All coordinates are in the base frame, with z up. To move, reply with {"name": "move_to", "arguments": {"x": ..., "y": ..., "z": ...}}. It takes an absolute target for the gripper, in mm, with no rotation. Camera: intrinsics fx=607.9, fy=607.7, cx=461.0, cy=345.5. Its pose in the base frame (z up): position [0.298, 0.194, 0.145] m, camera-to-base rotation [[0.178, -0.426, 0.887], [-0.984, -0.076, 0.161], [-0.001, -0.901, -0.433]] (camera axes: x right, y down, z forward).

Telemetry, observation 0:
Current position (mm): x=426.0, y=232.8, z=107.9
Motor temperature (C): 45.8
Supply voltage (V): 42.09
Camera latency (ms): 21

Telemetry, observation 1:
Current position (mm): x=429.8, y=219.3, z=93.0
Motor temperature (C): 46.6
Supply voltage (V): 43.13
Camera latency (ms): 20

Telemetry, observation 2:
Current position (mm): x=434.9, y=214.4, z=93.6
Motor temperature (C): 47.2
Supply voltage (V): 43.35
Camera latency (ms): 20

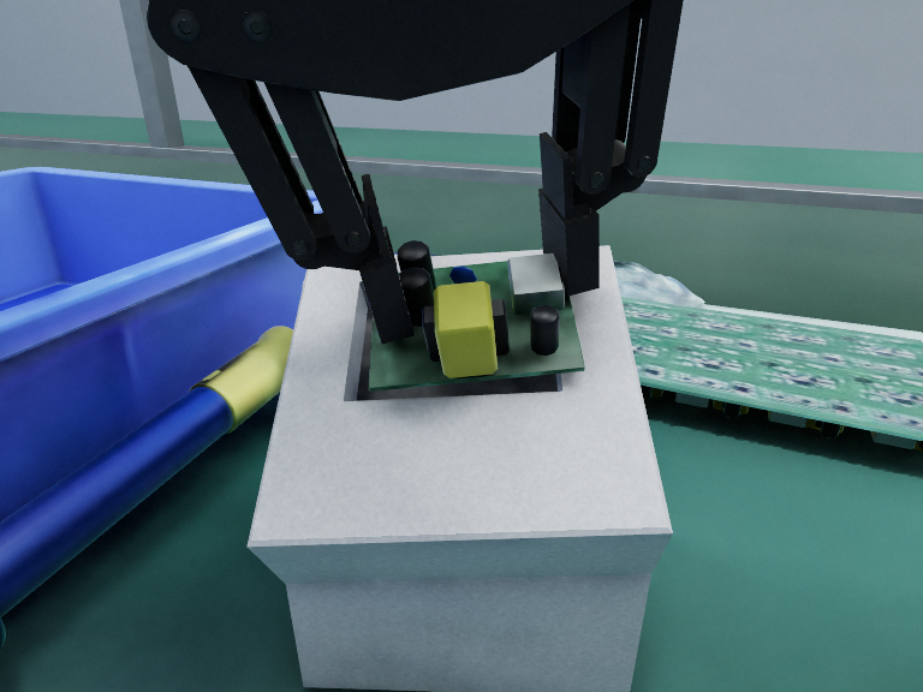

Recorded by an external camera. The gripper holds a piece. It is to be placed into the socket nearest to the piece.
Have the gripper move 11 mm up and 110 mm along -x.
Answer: {"name": "move_to", "arguments": {"x": 324.9, "y": 214.4, "z": 104.6}}
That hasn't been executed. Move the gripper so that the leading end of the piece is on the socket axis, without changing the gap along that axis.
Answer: {"name": "move_to", "arguments": {"x": 433.4, "y": 219.1, "z": 92.8}}
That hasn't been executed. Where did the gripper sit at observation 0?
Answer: x=426.0, y=232.8, z=107.9
